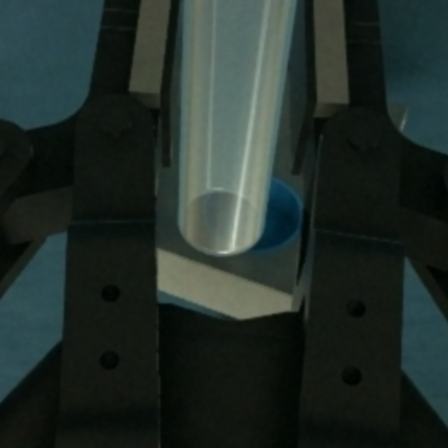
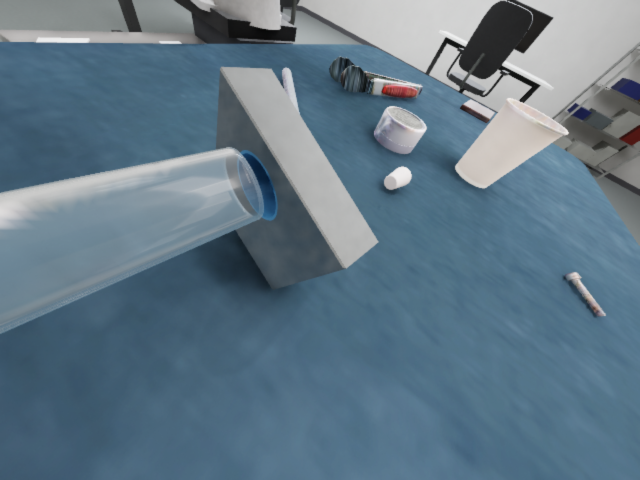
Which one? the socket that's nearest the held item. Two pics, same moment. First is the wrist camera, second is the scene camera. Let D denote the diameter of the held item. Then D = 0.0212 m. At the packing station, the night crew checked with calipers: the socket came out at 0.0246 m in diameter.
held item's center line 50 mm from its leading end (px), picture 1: [234, 67]
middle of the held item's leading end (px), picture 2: [243, 185]
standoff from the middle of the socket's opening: 9.9 mm
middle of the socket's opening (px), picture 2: [256, 188]

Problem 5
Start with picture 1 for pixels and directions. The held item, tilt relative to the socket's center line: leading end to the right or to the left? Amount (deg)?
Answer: 0°
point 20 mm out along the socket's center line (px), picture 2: [201, 206]

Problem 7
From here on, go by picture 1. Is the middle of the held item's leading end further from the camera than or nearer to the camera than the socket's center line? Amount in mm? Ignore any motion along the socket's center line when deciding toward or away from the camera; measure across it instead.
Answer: nearer, 12.6 mm

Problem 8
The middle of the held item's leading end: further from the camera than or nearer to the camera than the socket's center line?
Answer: nearer

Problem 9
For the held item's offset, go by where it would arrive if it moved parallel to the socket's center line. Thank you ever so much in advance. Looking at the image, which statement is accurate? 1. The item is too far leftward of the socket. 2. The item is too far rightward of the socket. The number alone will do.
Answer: 1

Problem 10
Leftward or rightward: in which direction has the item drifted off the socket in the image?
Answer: Leftward
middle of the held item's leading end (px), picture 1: [221, 222]
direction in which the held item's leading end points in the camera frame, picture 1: [-0.02, 0.66, 0.75]
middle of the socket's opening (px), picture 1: [253, 211]
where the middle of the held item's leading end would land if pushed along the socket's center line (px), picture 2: [272, 176]
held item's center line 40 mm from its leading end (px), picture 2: [43, 250]
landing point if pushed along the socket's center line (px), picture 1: [218, 246]
